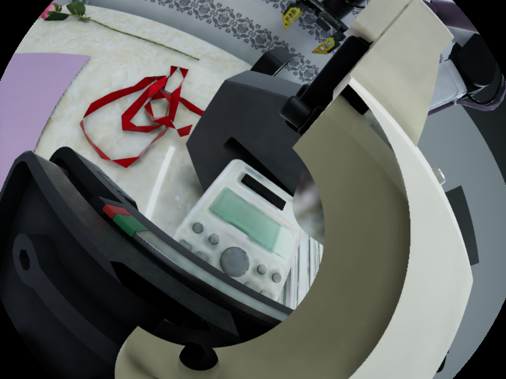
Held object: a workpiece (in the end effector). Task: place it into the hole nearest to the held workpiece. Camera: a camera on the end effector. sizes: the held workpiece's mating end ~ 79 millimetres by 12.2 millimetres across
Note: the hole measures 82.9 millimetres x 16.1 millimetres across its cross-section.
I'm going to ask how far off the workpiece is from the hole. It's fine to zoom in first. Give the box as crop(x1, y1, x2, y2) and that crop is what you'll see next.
crop(200, 70, 410, 280)
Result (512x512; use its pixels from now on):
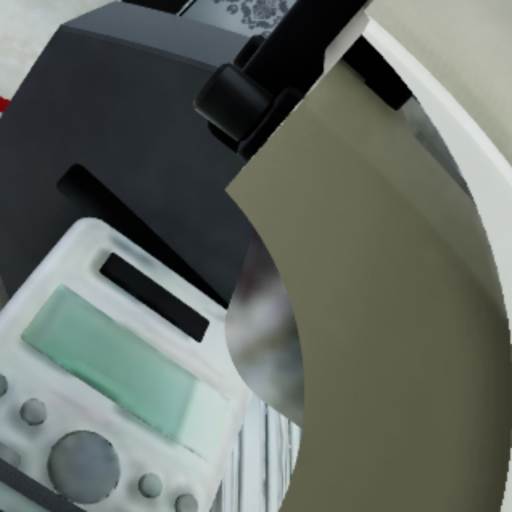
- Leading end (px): (175, 283)
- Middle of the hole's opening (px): (156, 257)
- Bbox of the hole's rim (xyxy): [53, 159, 252, 339]
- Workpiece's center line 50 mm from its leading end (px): (111, 400)
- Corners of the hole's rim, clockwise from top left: (76, 159), (252, 327), (220, 339), (53, 186)
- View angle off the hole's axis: 47°
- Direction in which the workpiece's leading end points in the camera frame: [0.42, -0.67, 0.61]
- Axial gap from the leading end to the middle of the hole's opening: 1.2 mm
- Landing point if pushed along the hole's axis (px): (176, 281)

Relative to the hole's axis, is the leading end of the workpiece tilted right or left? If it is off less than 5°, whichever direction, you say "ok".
ok

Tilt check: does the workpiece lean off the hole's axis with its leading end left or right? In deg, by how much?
Right, 1°

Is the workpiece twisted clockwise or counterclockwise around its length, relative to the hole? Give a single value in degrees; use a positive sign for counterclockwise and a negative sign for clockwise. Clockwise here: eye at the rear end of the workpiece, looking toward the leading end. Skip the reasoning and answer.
11

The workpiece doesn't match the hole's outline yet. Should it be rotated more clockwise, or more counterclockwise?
It should be rotated more clockwise.

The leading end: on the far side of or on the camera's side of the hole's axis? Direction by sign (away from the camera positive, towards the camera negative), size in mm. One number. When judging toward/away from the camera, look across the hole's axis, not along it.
5.6

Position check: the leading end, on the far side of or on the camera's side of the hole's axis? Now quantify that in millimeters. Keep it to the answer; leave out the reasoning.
Far side, 5.6 mm
